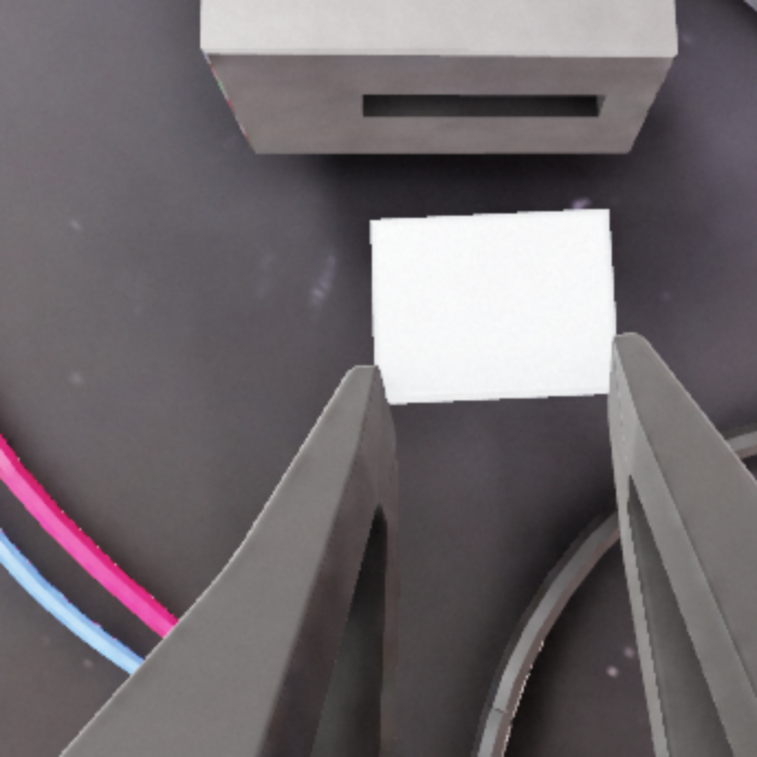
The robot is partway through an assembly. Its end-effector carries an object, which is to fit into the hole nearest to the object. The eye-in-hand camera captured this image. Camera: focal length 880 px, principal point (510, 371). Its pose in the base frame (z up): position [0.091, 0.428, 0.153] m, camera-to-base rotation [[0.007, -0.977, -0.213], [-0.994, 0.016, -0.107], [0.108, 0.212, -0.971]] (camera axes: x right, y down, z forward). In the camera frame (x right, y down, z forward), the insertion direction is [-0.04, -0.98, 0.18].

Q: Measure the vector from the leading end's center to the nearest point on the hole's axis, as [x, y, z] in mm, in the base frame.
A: [-2.6, -0.2, -6.2]

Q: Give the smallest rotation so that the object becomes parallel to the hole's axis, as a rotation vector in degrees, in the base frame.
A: [0, 2, -1]

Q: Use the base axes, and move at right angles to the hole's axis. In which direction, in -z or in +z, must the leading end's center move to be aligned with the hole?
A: -z
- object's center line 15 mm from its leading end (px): (495, 344)

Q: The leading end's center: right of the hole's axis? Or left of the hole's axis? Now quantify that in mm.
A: 0.4 mm right

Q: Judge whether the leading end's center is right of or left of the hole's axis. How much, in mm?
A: 0.4 mm right
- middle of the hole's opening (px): (482, 106)
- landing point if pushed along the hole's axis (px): (485, 79)

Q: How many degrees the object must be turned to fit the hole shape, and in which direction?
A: 5° clockwise

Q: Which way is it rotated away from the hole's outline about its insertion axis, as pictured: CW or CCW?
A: CCW

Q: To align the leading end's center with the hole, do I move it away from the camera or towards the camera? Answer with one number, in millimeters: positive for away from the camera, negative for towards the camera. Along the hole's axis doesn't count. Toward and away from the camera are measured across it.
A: 6.8
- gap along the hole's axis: 17.5 mm

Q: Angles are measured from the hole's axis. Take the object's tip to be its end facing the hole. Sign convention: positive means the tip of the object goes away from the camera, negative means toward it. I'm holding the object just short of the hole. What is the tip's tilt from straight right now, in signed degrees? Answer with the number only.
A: -2

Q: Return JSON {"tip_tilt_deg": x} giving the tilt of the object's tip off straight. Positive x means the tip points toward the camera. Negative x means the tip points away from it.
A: {"tip_tilt_deg": 2}
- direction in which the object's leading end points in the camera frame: [-0.05, -0.99, 0.14]

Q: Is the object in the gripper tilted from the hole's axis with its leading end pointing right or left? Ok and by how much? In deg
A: 1° left
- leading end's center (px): (489, 217)
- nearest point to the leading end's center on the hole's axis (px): (487, 237)
